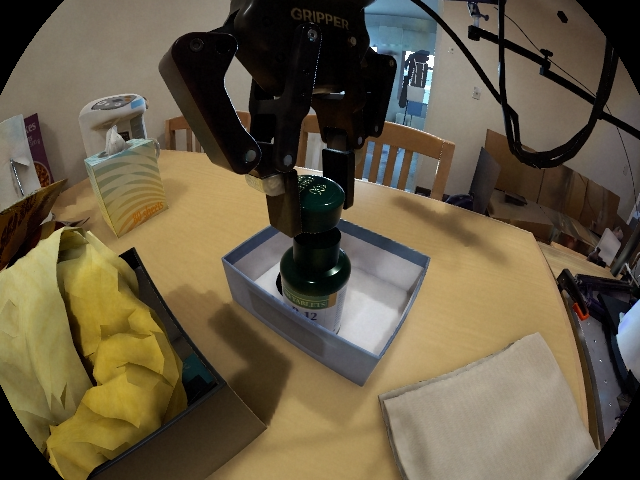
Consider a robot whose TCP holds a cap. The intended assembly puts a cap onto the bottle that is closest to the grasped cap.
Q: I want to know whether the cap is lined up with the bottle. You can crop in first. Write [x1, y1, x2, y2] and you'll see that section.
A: [260, 160, 380, 280]
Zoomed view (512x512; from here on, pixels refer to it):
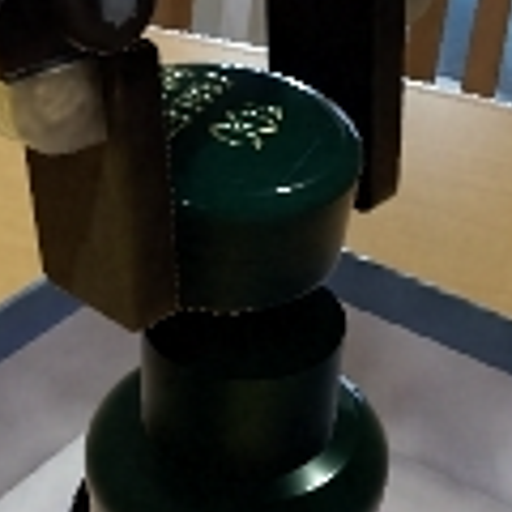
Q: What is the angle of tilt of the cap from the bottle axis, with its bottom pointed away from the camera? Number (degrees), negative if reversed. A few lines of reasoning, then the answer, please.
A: If it were straight, the cap would be seen about 59° from end-on
It's seen about 53° from end-on
Its upper end leans 59 - 53 = 6° toward the camera, so its bottom points away from the camera
Answer: +6
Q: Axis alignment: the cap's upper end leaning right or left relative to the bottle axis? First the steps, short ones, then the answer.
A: Bottom at [210, 226]
10 mm back along its center line: [217, 170]
If it were straight, that would be at [212, 166]
The difference has a component of 5.4 px right
At about 7.03 px/mm, that's 5.4 / 7.03 = 0.8 mm
Its upper end leans asin(0.8 / 10) = 5° that way, so its bottom points left
Answer: Right
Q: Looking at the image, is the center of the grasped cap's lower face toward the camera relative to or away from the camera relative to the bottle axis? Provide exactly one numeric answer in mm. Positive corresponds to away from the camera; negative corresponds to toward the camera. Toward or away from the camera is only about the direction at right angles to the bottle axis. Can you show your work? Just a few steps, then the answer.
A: Bottom at [210, 226], bottle at [243, 315]
Gap along the axis ≈ 11.9 mm
Pushed straight on, it lands at [208, 292]
Its miss has a component of 21.1 px away from the camera
Scale that way ≈ 3.76 px/mm
Offset = 21.1 / 3.76 = 5.6 mm
Answer: +5.6
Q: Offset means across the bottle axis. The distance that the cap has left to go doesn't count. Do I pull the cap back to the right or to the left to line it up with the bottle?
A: right
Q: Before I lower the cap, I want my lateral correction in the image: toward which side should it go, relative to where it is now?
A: The right.
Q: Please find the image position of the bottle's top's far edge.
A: [244, 259]
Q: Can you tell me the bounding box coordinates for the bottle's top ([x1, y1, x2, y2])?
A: [139, 259, 346, 380]
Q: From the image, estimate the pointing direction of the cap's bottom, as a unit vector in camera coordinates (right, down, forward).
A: [-0.12, 0.73, 0.68]
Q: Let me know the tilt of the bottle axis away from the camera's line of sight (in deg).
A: 55°
